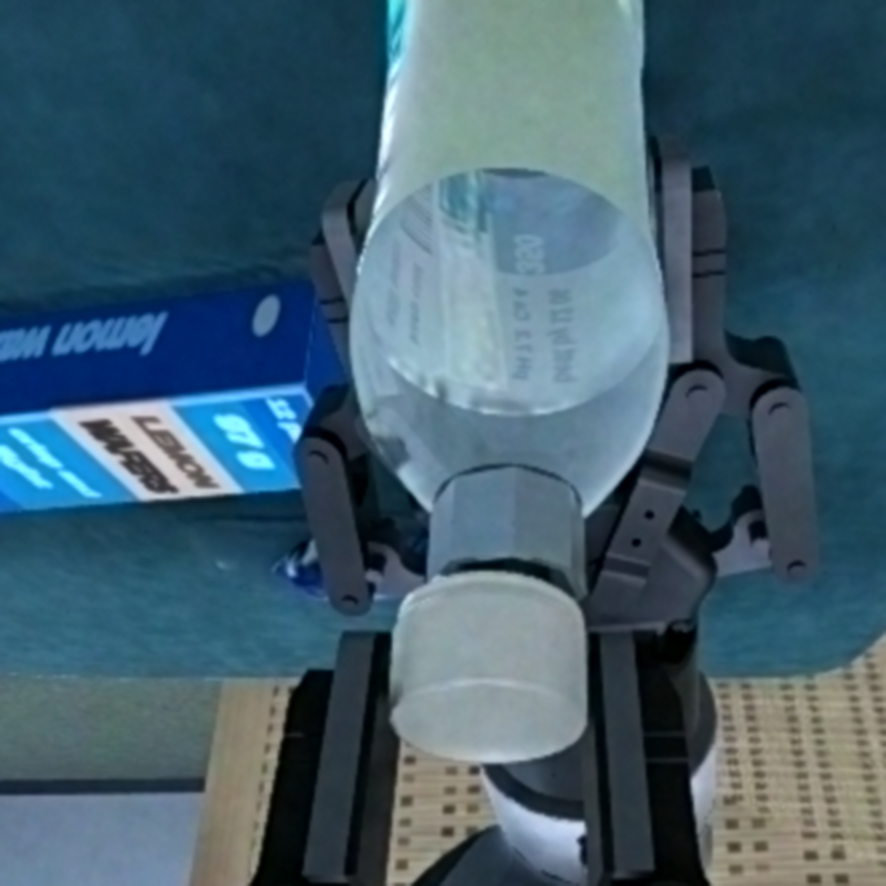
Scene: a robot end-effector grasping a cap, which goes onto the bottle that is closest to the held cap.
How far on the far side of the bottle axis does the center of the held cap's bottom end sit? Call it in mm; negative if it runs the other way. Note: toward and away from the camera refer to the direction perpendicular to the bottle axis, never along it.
4

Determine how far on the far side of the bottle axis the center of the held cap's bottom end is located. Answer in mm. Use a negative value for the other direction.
4

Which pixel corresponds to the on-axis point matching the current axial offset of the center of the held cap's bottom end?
[506, 613]

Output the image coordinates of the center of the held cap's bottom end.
[491, 622]

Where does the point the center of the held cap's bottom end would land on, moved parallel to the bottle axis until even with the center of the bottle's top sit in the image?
[492, 602]

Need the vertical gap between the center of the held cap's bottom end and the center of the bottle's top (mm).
4 mm

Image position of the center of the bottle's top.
[506, 592]

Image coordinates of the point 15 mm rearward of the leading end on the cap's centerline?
[489, 706]

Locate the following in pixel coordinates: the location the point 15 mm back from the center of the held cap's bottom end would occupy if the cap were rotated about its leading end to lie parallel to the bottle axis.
[489, 710]

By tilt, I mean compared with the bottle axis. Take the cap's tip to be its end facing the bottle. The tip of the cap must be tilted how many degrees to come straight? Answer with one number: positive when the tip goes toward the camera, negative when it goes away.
+6.1°

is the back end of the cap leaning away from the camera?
no
